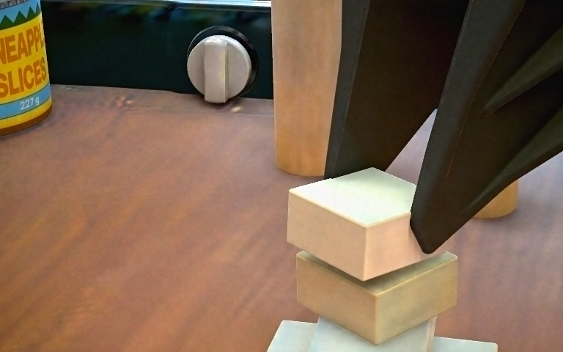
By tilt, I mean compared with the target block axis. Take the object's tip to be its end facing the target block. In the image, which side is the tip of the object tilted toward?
Left

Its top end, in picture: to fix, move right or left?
left

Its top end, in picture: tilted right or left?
right

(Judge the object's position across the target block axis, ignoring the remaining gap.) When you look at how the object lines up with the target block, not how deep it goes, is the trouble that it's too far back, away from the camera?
No

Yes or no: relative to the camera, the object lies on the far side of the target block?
No

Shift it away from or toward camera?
Away

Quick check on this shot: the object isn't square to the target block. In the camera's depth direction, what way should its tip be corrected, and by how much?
Away from the camera, 2.9°

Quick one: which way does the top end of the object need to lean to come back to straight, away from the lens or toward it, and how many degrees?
Toward the lens, 2.9°

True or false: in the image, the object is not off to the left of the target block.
False

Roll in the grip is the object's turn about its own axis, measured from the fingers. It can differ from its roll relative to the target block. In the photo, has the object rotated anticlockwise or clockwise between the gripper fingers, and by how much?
It has rotated 1.8° clockwise between the fingers.
